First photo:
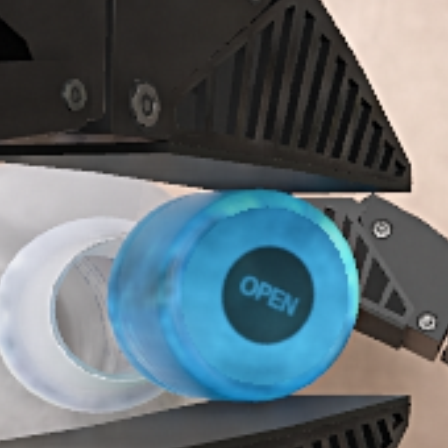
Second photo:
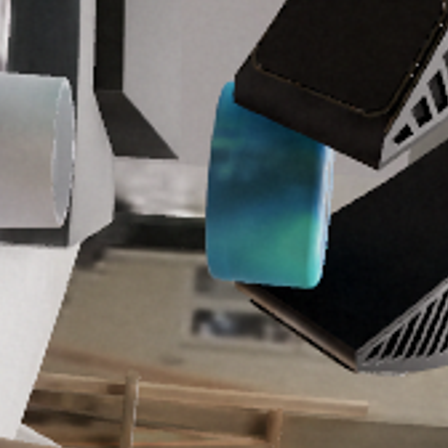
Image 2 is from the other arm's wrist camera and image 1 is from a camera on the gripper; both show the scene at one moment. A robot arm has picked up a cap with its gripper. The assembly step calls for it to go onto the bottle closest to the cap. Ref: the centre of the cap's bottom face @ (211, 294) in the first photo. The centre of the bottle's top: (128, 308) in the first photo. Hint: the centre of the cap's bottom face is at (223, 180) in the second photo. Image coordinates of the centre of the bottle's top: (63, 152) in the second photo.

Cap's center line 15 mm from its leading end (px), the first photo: (262, 295)
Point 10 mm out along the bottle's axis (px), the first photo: (145, 304)
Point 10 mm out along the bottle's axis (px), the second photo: (123, 155)
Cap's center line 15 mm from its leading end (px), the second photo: (316, 188)
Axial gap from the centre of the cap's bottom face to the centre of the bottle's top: 26.6 mm
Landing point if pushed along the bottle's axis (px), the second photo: (59, 170)
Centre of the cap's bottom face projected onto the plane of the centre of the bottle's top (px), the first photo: (161, 305)
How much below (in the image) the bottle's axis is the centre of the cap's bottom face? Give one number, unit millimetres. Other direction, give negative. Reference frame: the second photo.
+3.0
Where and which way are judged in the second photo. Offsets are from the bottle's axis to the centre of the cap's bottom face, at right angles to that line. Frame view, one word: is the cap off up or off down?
down
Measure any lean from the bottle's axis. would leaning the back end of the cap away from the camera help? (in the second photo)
yes
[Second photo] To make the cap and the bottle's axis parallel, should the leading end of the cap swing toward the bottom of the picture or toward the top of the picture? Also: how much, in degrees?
Down, 1°
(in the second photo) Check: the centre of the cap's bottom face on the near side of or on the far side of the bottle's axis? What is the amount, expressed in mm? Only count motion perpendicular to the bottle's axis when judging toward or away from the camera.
Near side, 4.1 mm
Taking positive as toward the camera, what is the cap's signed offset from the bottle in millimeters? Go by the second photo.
+4.1 mm
